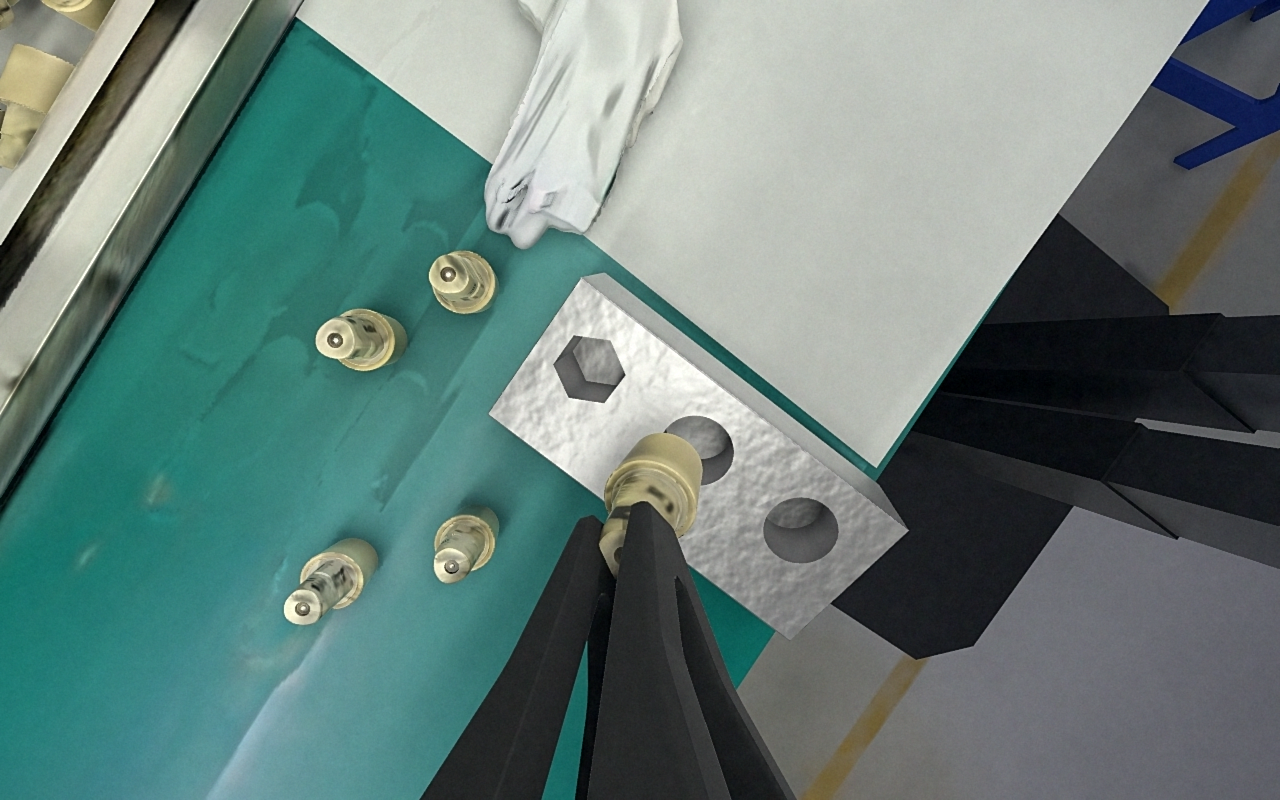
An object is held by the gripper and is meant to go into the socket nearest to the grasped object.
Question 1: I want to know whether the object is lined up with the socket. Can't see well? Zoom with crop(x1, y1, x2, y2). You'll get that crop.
crop(560, 310, 760, 510)
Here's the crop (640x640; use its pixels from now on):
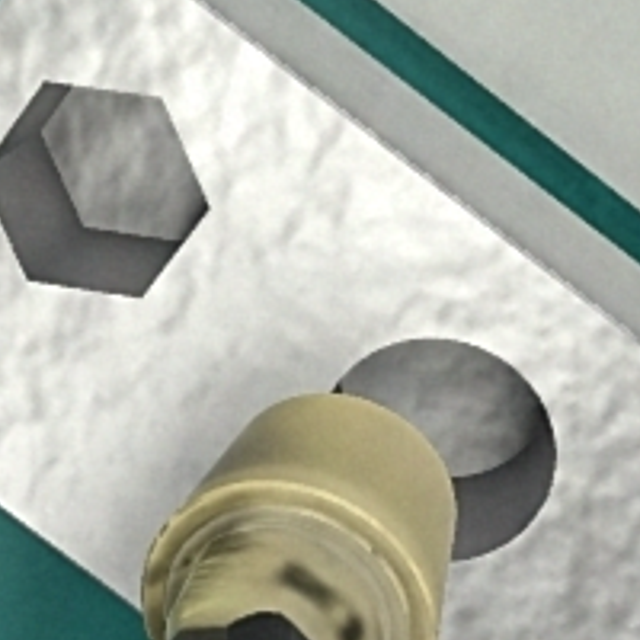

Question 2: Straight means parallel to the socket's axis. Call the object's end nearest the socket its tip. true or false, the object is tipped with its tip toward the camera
true

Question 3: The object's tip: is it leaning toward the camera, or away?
toward

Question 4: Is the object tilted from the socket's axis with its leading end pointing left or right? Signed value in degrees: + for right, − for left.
+5

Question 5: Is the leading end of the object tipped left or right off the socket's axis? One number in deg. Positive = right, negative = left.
+5

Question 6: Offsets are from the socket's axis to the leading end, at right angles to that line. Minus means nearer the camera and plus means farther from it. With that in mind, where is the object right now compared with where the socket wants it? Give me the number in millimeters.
-6 mm

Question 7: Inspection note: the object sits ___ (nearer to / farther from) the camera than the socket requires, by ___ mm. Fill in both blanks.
Nearer to, 6 mm
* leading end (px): (338, 500)
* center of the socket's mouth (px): (435, 452)
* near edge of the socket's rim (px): (458, 339)
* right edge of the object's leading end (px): (456, 530)
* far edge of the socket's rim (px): (412, 560)
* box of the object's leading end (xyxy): [223, 390, 457, 605]
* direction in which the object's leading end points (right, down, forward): [0.24, -0.34, 0.91]
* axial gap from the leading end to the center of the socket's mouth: 33 mm
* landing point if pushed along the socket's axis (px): (371, 377)
